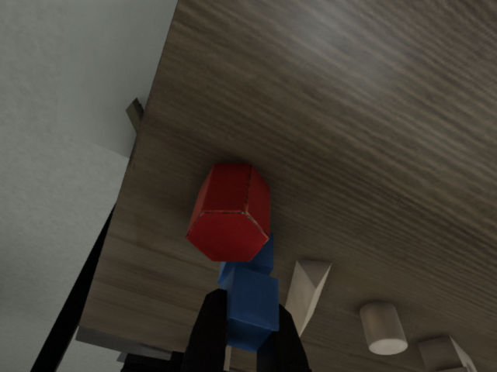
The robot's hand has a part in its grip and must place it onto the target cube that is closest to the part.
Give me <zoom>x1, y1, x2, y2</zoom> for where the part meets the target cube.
<zoom>150, 192, 330, 372</zoom>
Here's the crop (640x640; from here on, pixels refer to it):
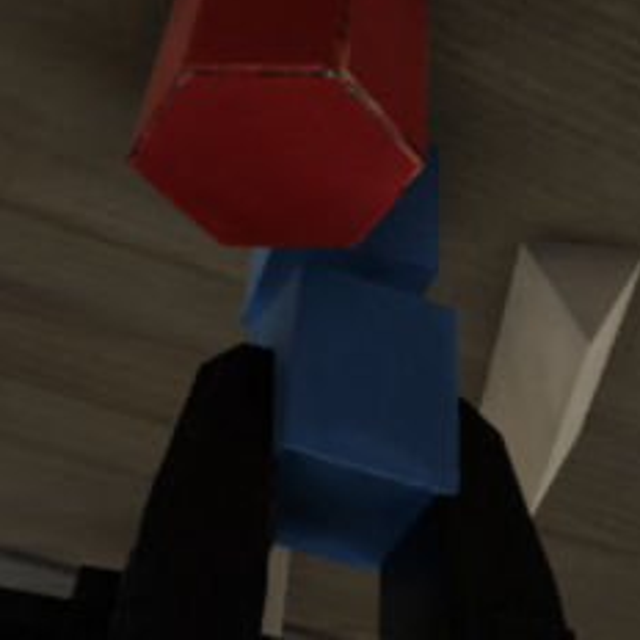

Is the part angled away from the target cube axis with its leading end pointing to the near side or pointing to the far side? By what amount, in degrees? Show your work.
If it were straight, the part would be seen about 57° from end-on
It's seen about 57° from end-on
Its tail end leans 57 - 57 = 0°
Answer: 0°

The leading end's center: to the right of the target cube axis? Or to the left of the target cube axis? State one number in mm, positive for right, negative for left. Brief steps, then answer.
Leading end at [345, 327], target cube at [336, 298]
Gap along the axis ≈ 11.4 mm
Pushed straight on, it lands at [350, 269]
Its miss has a component of 11.7 px right
Scale that way ≈ 5.68 px/mm
Offset = 11.7 / 5.68 = 2.1 mm
Answer: +2.1

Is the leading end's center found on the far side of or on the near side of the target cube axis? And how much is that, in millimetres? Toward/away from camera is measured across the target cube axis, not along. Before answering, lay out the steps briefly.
Leading end at [345, 327], target cube at [336, 298]
Gap along the axis ≈ 11.4 mm
Pushed straight on, it lands at [350, 269]
Its miss has a component of 30.3 px to the near side
Scale that way ≈ 3.38 px/mm
Offset = 30.3 / 3.38 = 9.0 mm
Answer: 9.0 mm to the near side

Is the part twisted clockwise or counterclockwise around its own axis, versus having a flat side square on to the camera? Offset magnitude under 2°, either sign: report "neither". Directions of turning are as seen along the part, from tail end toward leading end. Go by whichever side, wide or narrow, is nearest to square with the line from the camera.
Clockwise

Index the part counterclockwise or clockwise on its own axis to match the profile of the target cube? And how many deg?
8° counterclockwise

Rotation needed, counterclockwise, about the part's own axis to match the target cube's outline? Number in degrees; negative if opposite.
+8

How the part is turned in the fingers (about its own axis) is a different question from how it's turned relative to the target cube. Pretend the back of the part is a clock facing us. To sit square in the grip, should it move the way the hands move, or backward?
It should move backward, 8°.

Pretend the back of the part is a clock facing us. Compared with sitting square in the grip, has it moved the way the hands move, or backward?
It has moved the way the hands move, 8°.

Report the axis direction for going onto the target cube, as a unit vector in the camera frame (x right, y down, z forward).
[0.07, -0.62, 0.78]

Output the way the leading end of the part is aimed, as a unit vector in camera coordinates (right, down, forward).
[0.07, -0.62, 0.78]

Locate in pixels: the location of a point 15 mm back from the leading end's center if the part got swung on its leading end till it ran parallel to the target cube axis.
[339, 414]
